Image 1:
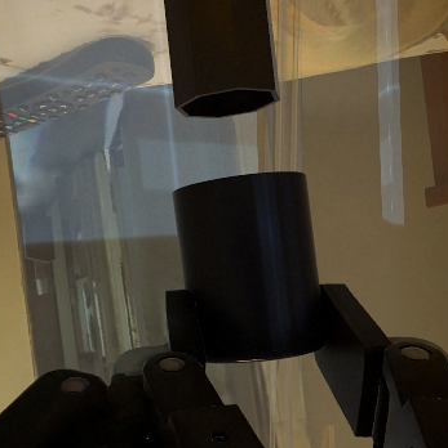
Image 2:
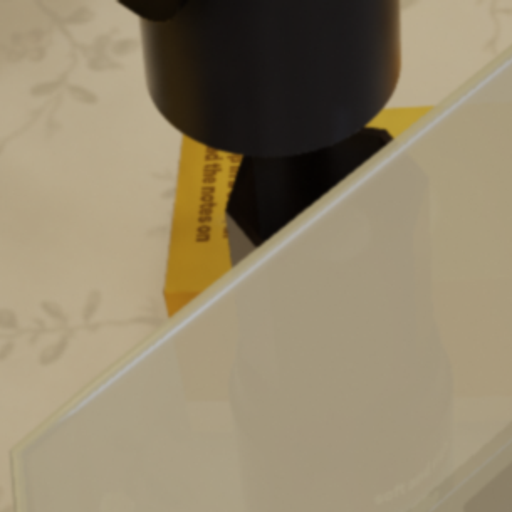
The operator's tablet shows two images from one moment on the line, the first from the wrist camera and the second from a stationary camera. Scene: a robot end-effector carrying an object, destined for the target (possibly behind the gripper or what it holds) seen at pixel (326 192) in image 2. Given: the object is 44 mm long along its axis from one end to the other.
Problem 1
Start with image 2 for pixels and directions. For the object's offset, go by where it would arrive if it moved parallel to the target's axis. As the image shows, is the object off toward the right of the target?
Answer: No
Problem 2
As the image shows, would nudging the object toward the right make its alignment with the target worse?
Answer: No
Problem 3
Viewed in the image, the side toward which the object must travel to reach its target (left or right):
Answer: Right
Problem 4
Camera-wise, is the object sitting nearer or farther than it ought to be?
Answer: farther
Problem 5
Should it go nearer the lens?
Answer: Yes
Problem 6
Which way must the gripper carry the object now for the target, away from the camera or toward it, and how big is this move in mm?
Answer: Toward the camera, 3.2 mm.
